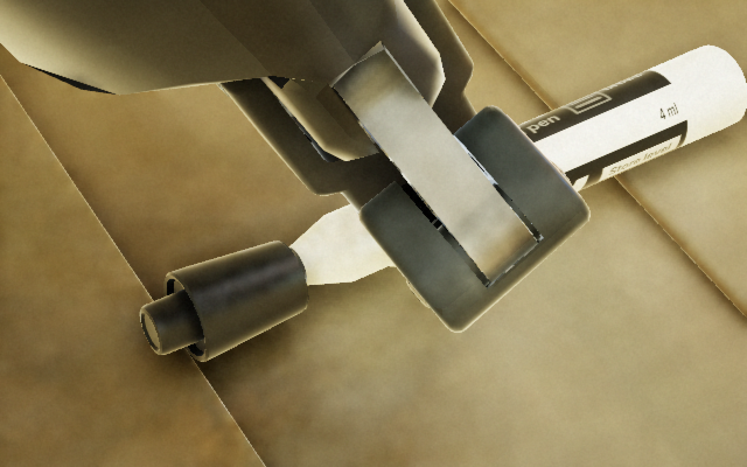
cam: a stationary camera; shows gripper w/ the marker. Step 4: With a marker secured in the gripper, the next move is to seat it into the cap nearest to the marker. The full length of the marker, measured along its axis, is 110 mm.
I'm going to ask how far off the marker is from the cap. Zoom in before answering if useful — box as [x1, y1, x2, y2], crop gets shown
[250, 210, 380, 340]
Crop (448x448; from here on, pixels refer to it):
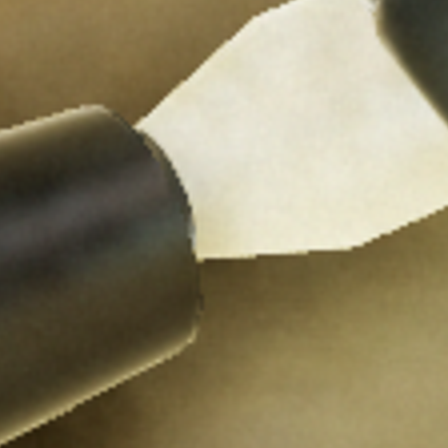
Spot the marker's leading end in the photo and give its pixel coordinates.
(159, 195)
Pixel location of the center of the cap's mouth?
(133, 228)
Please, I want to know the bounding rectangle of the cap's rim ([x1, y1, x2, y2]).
[72, 109, 194, 345]
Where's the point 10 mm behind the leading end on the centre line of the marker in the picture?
(307, 131)
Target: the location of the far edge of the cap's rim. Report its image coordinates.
(92, 244)
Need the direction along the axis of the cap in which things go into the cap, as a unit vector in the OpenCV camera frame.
[-0.85, 0.34, -0.40]
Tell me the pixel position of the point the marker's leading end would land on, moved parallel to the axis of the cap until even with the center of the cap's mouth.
(133, 205)
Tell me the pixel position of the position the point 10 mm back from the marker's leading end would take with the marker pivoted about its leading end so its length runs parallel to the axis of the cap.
(309, 134)
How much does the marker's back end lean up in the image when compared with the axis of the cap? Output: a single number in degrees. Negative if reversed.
+1
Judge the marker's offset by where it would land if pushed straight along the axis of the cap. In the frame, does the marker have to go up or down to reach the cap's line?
It has to go down in the frame.
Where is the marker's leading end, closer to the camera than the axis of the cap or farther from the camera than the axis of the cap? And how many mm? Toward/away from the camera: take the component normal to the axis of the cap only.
closer, 1 mm
